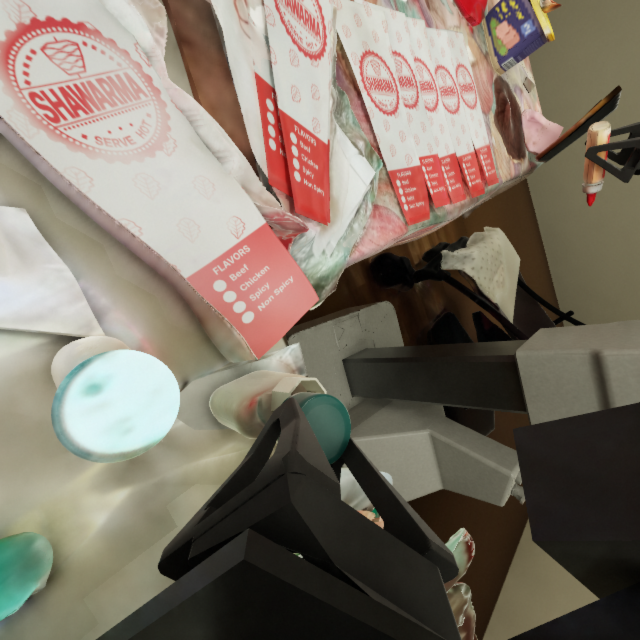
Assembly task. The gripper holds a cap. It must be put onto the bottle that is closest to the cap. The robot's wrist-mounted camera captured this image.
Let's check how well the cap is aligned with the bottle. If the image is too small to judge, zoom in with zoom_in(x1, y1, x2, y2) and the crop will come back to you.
zoom_in(220, 330, 410, 520)
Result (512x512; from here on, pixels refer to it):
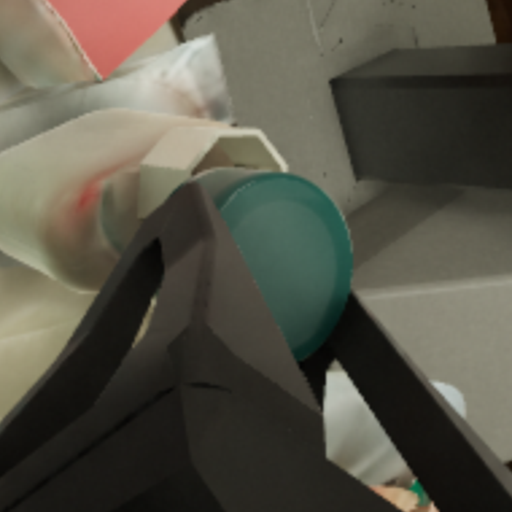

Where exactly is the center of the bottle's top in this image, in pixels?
(237, 194)

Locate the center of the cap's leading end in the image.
(223, 255)

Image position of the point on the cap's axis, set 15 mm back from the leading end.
(261, 265)

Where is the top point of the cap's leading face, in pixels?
(240, 168)

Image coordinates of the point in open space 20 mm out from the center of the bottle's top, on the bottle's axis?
(298, 203)

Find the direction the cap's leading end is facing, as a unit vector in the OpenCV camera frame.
[-0.52, 0.14, 0.84]

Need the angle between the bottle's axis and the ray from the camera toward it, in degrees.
38

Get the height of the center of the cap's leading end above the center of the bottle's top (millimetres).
5

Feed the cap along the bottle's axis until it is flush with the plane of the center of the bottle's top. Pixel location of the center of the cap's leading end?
(210, 251)

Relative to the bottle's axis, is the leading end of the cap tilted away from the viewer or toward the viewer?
Away

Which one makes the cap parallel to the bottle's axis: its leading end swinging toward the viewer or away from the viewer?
Toward

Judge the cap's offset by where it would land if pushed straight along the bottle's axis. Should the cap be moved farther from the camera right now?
Yes

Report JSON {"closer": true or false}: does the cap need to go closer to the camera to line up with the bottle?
{"closer": false}

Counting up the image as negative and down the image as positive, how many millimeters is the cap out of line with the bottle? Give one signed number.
+13 mm

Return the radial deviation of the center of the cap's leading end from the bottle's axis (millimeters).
13
